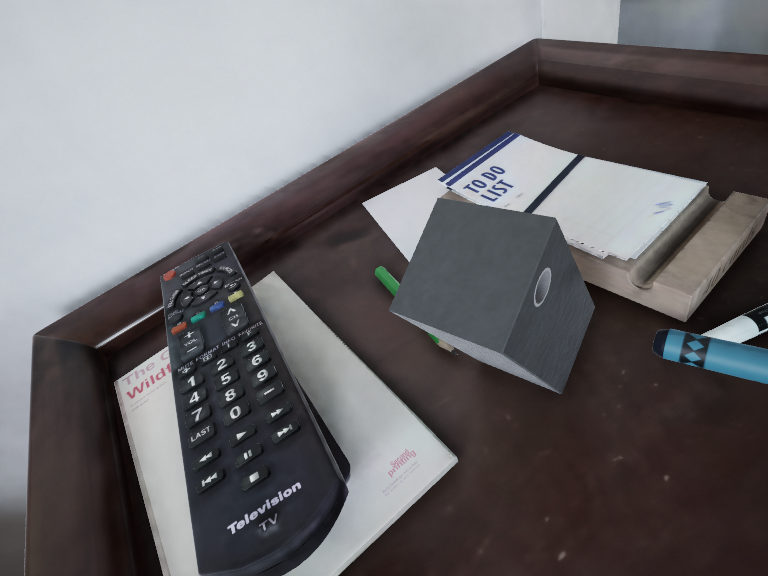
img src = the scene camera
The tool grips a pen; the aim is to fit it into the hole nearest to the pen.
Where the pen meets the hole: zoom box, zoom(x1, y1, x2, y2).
zoom(398, 90, 768, 460)
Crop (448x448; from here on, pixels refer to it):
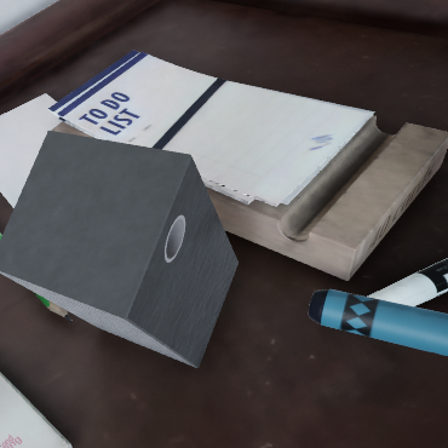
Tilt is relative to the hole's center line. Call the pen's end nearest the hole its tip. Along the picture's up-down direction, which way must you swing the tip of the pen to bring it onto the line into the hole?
Upward
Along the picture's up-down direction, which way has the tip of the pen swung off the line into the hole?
Downward
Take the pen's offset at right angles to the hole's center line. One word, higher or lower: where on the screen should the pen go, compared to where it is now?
higher
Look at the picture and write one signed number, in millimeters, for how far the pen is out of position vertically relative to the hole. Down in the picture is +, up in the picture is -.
+6 mm
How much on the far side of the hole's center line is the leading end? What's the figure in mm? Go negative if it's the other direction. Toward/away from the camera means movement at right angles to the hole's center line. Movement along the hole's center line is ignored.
-3
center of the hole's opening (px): [175, 238]
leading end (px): [309, 303]
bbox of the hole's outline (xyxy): [166, 218, 183, 258]
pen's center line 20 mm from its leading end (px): [427, 330]
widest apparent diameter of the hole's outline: 42 px
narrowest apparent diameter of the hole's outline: 13 px
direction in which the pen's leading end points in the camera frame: [-0.76, -0.19, 0.62]
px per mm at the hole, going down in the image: 3.9
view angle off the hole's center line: 73 degrees
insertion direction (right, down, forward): [-0.76, -0.26, 0.59]
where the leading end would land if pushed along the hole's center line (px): [164, 260]
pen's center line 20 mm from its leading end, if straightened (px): [424, 337]
